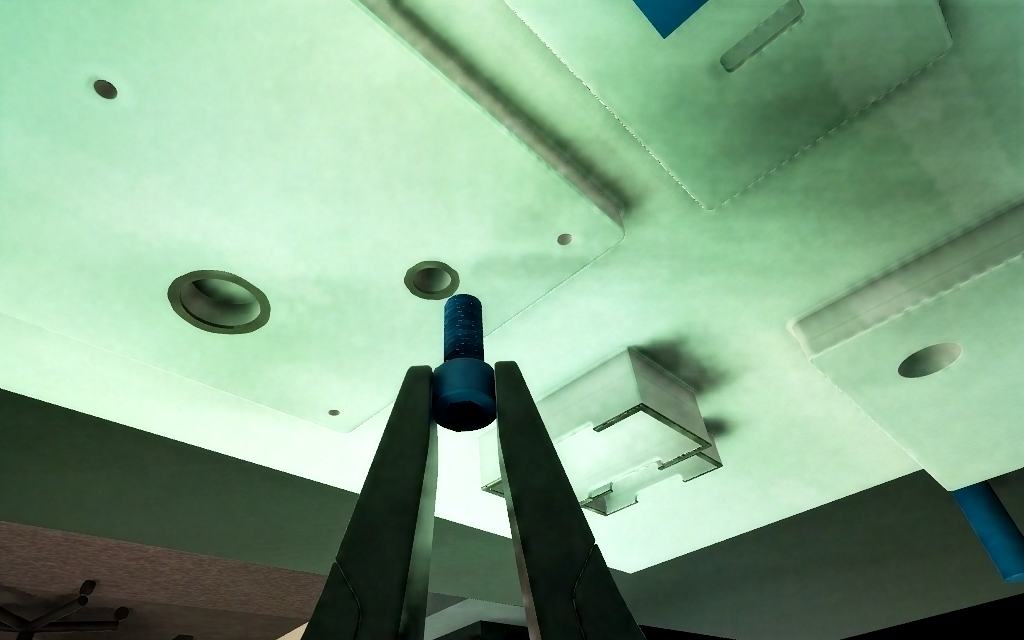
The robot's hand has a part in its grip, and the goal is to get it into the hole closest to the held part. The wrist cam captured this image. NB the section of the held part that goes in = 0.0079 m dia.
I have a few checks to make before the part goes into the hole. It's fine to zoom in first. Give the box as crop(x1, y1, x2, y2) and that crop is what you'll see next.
crop(330, 170, 600, 440)
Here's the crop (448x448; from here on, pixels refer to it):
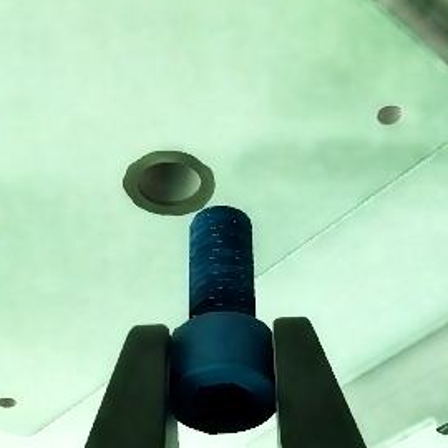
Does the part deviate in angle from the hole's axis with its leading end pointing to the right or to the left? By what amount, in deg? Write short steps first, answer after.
Leading end at [220, 225]
20 mm back along its center line: [223, 346]
If it were straight, that would be at [226, 355]
The difference has a component of 3.6 px to the left
At about 8.82 px/mm, that's 3.6 / 8.82 = 0.4 mm
Its back end leans asin(0.4 / 20) = 1° that way, so its leading end points to the right
Answer: Right, 1°
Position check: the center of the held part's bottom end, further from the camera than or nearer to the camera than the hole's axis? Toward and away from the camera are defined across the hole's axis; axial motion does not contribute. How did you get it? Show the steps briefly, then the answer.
Leading end at [220, 225], hole at [169, 184]
Gap along the axis ≈ 12.7 mm
Pushed straight in, it lands at [217, 156]
Its miss has a component of 27.9 px nearer to the camera
Scale that way ≈ 5.19 px/mm
Offset = 27.9 / 5.19 = 5.4 mm
Answer: Nearer
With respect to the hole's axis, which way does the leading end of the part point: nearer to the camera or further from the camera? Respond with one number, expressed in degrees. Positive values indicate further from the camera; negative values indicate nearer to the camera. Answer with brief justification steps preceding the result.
If it were straight, the part would be seen about 48° from end-on
It's seen about 43° from end-on
Its back end leans 48 - 43 = 5° nearer to the camera, so its leading end points further from the camera
Answer: 5
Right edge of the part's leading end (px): [252, 225]
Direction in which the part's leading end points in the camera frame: [-0.07, -0.70, 0.71]
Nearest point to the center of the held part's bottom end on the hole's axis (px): [169, 253]
